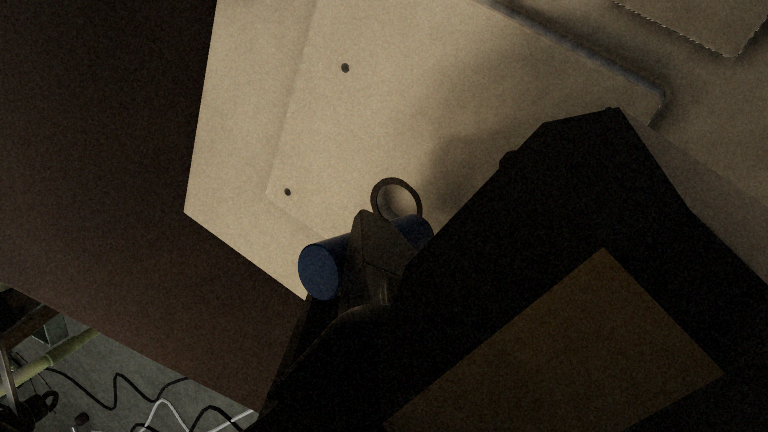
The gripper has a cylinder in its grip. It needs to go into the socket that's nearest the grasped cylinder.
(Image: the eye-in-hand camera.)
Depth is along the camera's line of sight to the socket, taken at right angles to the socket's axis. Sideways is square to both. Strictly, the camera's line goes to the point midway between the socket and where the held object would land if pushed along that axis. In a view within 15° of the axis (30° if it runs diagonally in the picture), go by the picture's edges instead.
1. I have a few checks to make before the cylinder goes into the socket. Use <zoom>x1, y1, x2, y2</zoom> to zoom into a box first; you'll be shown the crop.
<zoom>290, 140, 540, 390</zoom>
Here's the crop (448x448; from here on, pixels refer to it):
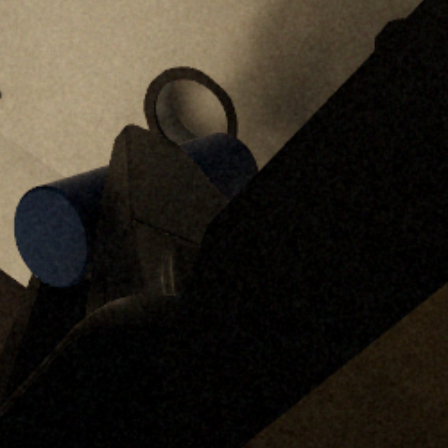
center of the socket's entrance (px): [190, 118]
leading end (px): [224, 173]
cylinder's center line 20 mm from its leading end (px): [162, 196]
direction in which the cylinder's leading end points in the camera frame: [0.59, -0.17, 0.79]
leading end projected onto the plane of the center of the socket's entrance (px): [252, 146]
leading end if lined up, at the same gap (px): [160, 143]
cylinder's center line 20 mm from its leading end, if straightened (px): [174, 221]
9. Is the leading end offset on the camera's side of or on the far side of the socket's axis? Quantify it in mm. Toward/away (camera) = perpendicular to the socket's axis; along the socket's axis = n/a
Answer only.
7 mm to the camera's side
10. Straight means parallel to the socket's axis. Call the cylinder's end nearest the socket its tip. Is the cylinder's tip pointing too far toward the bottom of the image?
Yes
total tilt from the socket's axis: 14°
